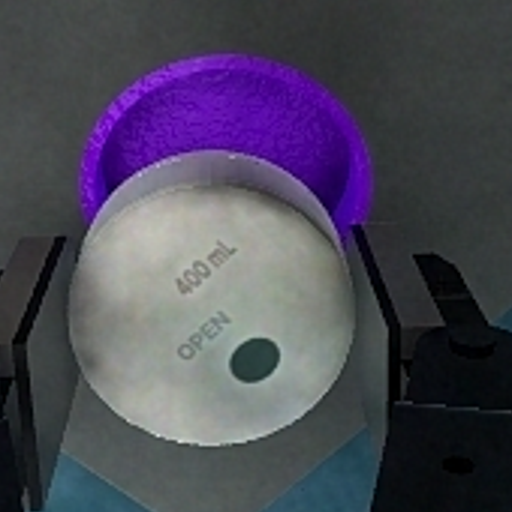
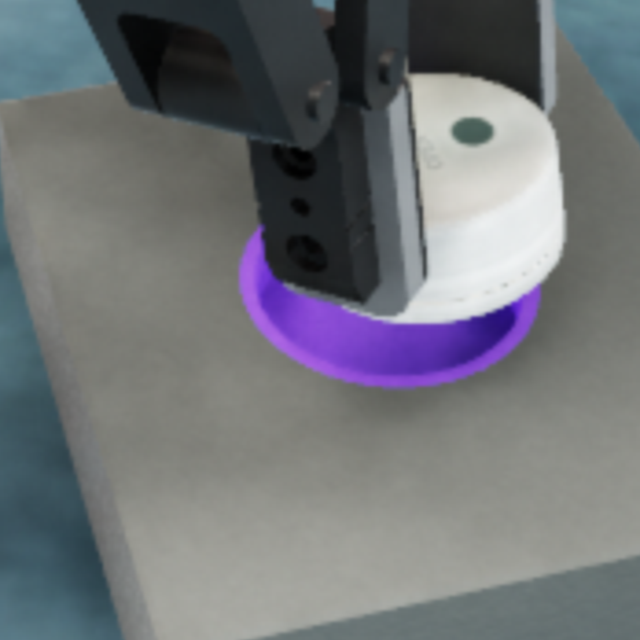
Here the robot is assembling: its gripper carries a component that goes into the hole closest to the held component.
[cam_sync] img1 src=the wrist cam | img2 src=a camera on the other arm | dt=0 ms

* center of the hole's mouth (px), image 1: (226, 191)
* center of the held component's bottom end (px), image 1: (212, 274)
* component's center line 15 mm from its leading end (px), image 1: (212, 314)
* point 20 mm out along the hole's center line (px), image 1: (227, 253)
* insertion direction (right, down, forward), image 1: [-0.02, -0.44, 0.90]
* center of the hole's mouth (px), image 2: (388, 278)
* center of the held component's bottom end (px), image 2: (429, 239)
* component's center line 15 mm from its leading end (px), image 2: (420, 159)
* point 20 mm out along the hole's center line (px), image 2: (394, 183)
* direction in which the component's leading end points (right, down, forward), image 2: [0.16, 0.84, 0.52]
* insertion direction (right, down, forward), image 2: [0.03, 0.79, 0.61]
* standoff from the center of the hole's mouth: 13.7 mm
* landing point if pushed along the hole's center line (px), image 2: (424, 304)
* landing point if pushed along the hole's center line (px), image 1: (213, 231)

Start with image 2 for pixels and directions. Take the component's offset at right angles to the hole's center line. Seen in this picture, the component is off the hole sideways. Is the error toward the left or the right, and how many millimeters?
Toward the right, 5.9 mm

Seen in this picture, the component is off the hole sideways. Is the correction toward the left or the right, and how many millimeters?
Toward the left, 5.9 mm

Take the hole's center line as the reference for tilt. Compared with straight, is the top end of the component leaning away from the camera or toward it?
Away

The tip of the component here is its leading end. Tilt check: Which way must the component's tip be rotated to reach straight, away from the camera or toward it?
The tip must be rotated 4° away from the camera.

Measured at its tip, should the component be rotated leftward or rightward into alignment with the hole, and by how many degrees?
Leftward, 8°

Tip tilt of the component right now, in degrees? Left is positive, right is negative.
-8°

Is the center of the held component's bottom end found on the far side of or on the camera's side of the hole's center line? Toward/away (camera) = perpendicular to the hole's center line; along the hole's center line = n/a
camera's side

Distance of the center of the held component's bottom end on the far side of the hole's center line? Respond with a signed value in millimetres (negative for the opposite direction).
-5.1
